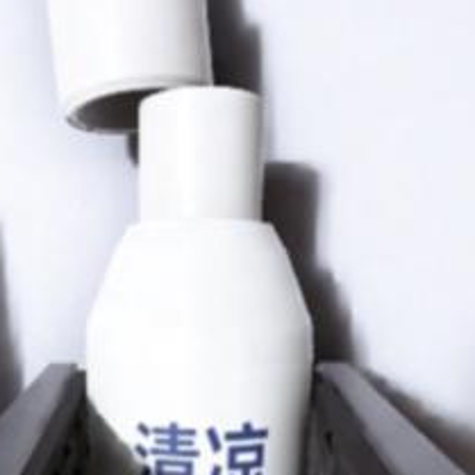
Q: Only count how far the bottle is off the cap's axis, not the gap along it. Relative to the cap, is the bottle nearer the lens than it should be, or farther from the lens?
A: Nearer
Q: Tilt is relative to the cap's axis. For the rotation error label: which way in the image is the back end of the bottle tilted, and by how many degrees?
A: Left, 6°
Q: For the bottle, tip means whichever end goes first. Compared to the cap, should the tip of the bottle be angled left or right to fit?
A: Left.
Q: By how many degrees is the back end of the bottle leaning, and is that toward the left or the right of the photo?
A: 6°, toward the left.
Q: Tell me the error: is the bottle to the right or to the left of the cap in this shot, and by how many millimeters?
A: To the right, 7.6 millimeters
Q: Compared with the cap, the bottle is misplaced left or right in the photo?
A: Right
